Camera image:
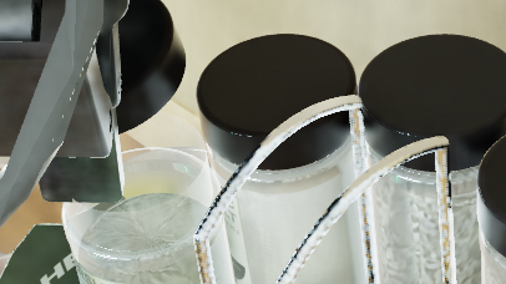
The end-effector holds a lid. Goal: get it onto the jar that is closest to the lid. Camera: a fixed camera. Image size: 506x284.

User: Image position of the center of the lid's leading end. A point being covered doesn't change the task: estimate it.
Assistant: x=104, y=77
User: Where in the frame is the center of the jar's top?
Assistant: x=140, y=198
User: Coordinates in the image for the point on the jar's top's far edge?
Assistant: x=128, y=147
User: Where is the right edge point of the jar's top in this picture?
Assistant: x=219, y=181
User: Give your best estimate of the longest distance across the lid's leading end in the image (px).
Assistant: 170
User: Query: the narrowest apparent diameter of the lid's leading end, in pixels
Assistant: 115
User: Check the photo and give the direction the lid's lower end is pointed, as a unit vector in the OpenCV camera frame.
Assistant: [0.24, 0.63, 0.74]
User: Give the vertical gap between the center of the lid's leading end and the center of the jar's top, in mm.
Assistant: 33
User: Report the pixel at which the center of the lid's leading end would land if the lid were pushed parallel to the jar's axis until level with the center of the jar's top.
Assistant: x=125, y=169
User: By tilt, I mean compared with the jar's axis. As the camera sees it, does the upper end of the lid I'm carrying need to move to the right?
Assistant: Yes
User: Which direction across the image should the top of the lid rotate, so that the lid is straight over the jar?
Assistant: Right
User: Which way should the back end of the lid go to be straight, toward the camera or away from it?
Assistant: Away from the camera, by 5°.
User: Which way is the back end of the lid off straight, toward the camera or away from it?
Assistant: Toward the camera, by 5°.
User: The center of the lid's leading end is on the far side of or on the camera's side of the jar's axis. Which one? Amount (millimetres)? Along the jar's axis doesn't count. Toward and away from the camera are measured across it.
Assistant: 13 mm to the far side
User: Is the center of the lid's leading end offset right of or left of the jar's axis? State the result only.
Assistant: left
